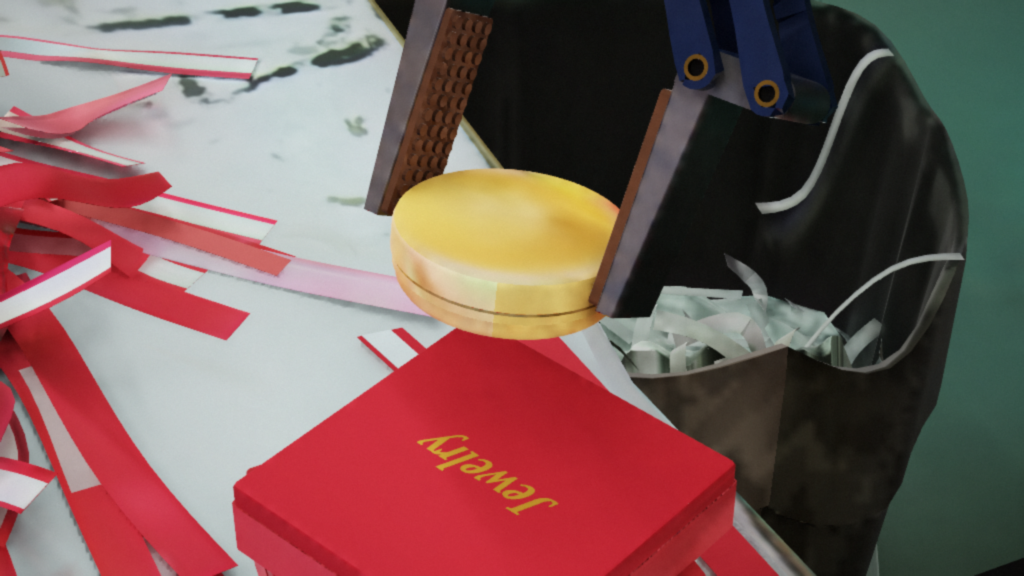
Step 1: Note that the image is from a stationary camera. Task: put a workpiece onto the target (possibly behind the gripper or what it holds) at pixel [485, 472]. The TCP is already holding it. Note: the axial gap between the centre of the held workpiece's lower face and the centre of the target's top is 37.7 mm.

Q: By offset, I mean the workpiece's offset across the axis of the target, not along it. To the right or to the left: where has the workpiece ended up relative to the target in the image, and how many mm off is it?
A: To the right, 5.7 mm
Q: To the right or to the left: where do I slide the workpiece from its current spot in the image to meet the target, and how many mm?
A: To the left, 5.7 mm
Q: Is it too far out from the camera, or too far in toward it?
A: Too far out from the camera, 28.7 mm.
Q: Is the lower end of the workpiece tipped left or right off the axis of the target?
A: left
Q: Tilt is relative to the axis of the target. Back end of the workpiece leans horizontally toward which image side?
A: Right
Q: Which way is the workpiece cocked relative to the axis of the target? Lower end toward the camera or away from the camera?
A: toward
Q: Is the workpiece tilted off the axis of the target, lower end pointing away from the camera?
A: no
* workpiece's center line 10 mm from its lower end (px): [511, 247]
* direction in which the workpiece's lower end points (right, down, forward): [-0.10, 0.86, 0.50]
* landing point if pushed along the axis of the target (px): [507, 396]
